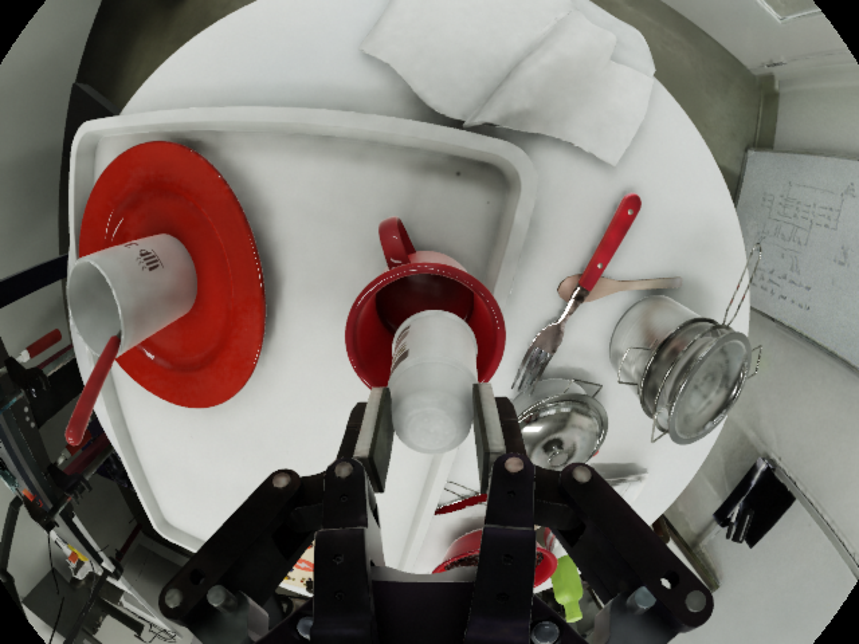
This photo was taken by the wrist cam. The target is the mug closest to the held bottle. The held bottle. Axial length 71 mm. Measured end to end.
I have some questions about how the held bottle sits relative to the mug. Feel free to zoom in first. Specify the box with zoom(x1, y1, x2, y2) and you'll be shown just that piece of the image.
zoom(310, 200, 600, 490)
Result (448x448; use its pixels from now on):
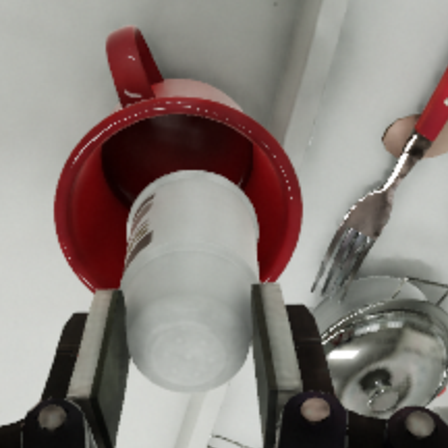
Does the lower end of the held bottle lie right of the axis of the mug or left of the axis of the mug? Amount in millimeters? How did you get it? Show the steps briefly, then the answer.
Leading end at [192, 231], mug at [179, 224]
Gap along the axis ≈ 6.6 mm
Pushed straight in, it lands at [192, 223]
Its miss has a component of 13.5 px right
Scale that way ≈ 2.78 px/mm
Offset = 13.5 / 2.78 = 4.9 mm
So: right, 4.9 mm
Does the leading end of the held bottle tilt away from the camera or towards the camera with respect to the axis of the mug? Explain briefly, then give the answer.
If it were straight, the held bottle would be seen about 26° from end-on
It's seen about 24° from end-on
Its tail end leans 26 - 24 = 2° towards the camera, so its leading end points away from the camera
So: away
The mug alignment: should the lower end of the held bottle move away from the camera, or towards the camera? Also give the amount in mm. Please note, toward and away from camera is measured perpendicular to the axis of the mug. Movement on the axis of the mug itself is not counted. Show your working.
Leading end at [192, 231], mug at [179, 224]
Gap along the axis ≈ 6.6 mm
Pushed straight in, it lands at [192, 223]
Its miss has a component of 0.5 px towards the camera
Scale that way ≈ 2.51 px/mm
Offset = 0.5 / 2.51 = 0.2 mm
So: away, 0.2 mm
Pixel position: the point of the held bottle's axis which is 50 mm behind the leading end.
[189, 309]
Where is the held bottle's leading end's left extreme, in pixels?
[127, 230]
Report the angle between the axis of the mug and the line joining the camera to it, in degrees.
25°
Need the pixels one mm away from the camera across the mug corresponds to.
2.5
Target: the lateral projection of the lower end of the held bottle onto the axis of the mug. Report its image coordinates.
[178, 232]
